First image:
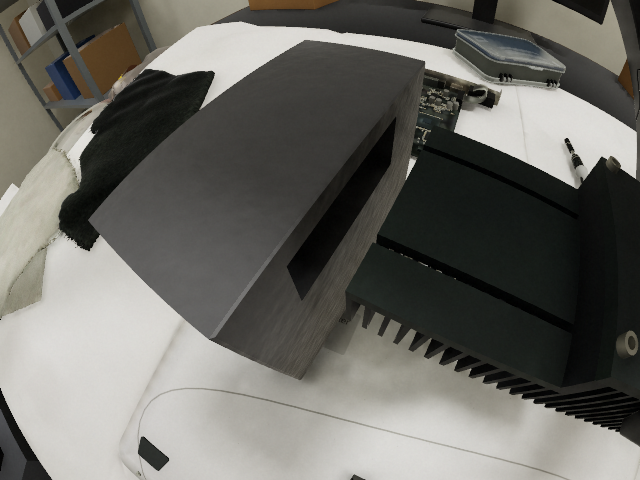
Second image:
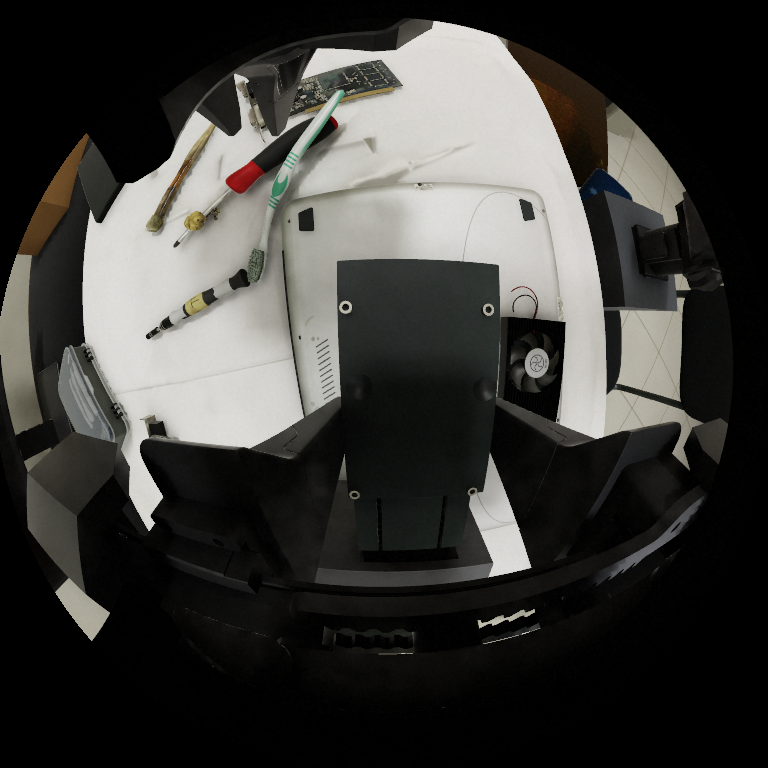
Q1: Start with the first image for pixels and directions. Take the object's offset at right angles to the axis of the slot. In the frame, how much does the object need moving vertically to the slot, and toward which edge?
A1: 1 mm, toward the bottom edge
